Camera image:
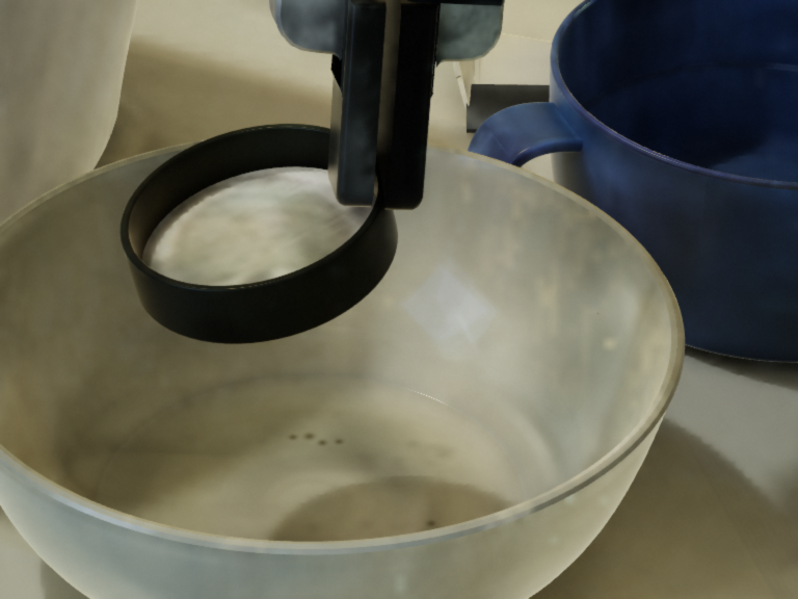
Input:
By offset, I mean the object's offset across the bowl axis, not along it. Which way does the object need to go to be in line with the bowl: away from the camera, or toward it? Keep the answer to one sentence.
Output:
It needs to go away from the camera.

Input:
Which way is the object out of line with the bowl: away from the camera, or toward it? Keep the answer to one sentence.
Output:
It is out of line toward the camera.

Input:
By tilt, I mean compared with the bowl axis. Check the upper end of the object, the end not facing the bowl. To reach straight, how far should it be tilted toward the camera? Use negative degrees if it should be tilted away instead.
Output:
-5°

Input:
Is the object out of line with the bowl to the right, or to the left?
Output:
left

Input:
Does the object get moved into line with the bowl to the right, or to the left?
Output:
right

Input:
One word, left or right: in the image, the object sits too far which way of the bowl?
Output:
left

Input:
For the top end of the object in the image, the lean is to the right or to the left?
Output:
left
